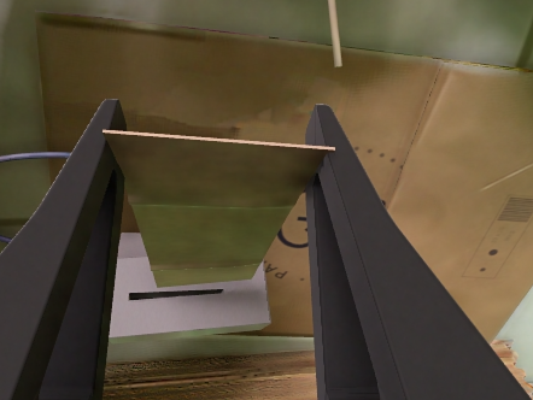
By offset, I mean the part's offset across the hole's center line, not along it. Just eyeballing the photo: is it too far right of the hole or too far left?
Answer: It's too far right.

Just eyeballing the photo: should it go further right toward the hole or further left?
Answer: It should go further left.

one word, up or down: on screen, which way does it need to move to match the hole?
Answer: down

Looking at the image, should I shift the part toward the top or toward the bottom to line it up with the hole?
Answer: Shift it toward the bottom of the image.

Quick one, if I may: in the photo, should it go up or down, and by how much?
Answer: Down, 2 mm

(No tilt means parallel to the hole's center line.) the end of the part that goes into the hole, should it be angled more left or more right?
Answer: left

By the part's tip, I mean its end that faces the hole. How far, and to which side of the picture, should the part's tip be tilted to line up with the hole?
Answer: 4° to the left

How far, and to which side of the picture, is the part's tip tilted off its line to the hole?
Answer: 4° to the right
